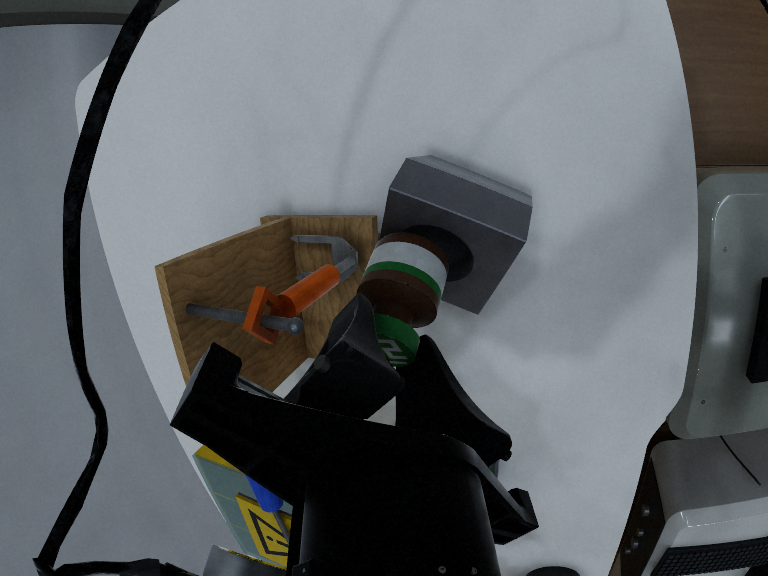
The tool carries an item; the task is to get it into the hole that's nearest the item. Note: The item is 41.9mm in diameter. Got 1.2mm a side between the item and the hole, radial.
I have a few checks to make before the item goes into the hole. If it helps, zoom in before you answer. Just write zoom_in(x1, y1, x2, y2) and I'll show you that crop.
zoom_in(280, 160, 500, 380)
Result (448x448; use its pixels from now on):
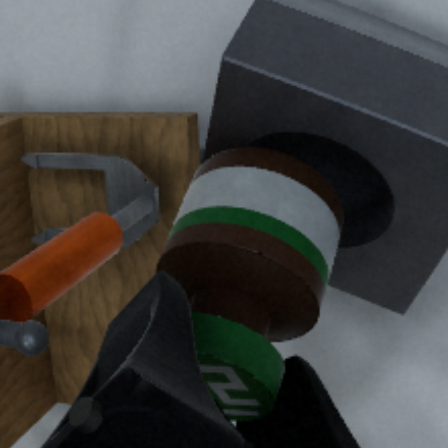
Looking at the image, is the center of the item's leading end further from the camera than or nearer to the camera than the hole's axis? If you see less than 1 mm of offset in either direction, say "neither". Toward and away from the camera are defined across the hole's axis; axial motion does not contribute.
further
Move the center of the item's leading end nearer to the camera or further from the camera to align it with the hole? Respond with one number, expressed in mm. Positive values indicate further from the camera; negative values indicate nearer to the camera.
-5
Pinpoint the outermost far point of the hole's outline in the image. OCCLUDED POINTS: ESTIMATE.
(293, 238)
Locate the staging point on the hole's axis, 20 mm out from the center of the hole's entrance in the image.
(290, 250)
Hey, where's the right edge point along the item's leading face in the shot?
(340, 225)
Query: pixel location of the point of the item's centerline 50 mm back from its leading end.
(214, 358)
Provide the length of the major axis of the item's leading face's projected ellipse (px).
153 px
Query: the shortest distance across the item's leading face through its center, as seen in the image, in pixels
96 px
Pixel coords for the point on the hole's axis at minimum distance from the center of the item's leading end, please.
(308, 204)
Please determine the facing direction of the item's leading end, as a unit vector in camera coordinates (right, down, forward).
[0.29, -0.79, 0.55]
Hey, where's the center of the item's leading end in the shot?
(268, 199)
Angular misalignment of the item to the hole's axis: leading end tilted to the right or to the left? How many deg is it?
left, 4 deg
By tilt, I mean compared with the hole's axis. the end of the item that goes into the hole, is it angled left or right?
left
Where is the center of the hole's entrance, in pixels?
(313, 193)
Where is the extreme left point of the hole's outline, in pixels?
(236, 161)
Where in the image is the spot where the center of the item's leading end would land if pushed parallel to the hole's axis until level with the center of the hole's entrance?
(273, 188)
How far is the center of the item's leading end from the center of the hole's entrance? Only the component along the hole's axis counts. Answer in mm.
4 mm
